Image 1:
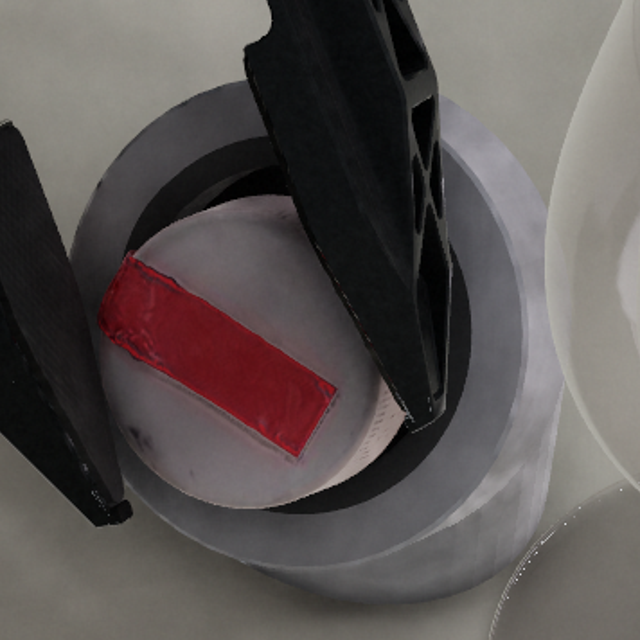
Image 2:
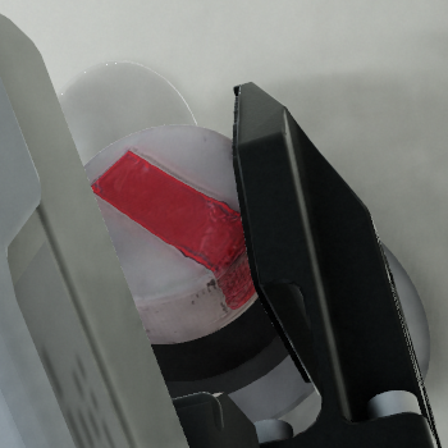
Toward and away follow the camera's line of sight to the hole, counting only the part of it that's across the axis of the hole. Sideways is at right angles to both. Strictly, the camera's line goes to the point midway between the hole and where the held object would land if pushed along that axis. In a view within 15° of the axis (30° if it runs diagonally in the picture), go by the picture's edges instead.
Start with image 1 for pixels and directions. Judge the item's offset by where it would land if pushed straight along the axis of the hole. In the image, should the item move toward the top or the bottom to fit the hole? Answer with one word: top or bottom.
top
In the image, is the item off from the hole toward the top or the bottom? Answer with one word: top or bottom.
bottom
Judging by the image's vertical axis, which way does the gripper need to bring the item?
Up
